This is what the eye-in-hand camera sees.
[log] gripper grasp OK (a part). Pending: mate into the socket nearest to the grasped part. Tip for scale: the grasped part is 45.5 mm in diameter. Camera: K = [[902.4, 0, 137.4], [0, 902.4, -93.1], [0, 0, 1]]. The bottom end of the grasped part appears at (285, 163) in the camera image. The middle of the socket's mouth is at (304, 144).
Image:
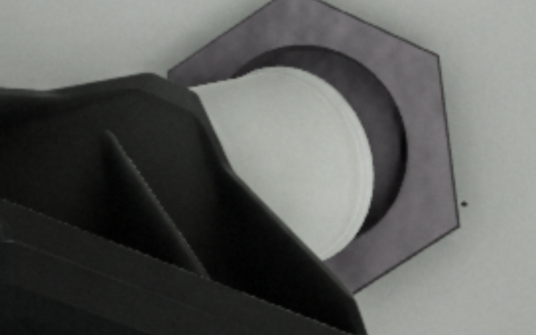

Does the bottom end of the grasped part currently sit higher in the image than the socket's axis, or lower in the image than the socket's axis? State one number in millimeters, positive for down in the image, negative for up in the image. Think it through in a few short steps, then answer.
Leading end at (285, 163), socket at (304, 144)
Gap along the axis ≈ 14.9 mm
Pushed straight in, it lands at (292, 162)
Its miss has a component of 18.7 px down in the image
Scale that way ≈ 4.07 px/mm
Offset = 18.7 / 4.07 = 4.6 mm
=> +4.6
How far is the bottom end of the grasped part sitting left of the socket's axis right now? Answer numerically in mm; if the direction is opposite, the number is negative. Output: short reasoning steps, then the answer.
Leading end at (285, 163), socket at (304, 144)
Gap along the axis ≈ 14.9 mm
Pushed straight in, it lands at (292, 162)
Its miss has a component of 12.0 px left
Scale that way ≈ 3.96 px/mm
Offset = 12.0 / 3.96 = 3.0 mm
=> +3.0
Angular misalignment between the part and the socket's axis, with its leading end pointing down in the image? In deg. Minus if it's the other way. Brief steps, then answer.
Leading end at (285, 163)
20 mm back along its center line: (238, 173)
If it were straight, that would be at (274, 163)
The difference has a component of 9.9 px down in the image
At about 4.72 px/mm, that's 9.9 / 4.72 = 2.1 mm
Its rear end leans asin(2.1 / 20) = 6° that way, so its leading end points up in the image
=> -6
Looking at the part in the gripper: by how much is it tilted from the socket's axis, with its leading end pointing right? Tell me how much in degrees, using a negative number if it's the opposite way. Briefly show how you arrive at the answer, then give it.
Leading end at (285, 163)
20 mm back along its center line: (238, 173)
If it were straight, that would be at (274, 163)
The difference has a component of 37.9 px left
At about 4.52 px/mm, that's 37.9 / 4.52 = 8.4 mm
Its rear end leans asin(8.4 / 20) = 25° that way, so its leading end points right
=> +25
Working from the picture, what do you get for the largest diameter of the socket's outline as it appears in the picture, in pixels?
208 px
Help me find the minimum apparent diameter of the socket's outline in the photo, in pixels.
197 px
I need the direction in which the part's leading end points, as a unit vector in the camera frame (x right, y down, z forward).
[0.65, 0.10, 0.75]
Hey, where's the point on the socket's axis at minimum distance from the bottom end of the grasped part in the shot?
(297, 143)
